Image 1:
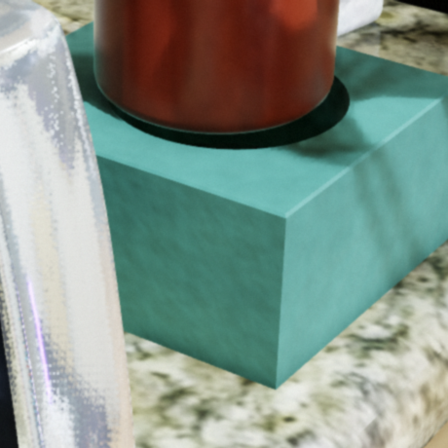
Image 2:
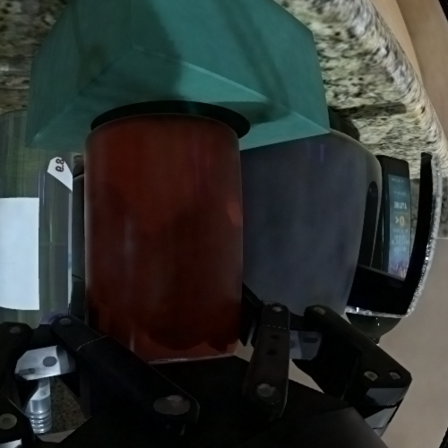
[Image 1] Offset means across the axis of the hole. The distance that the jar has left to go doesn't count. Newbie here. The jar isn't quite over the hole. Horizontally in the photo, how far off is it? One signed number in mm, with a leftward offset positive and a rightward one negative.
+4.6 mm
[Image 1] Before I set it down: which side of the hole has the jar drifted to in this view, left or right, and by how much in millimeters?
Left, 4.6 millimeters
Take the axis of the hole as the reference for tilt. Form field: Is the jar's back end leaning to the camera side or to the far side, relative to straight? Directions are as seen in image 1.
The back end leans 2° to the camera side.
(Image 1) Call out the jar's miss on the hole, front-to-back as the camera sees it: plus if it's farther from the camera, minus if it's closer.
+4.0 mm
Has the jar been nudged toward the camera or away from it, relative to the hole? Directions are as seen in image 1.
Away from it
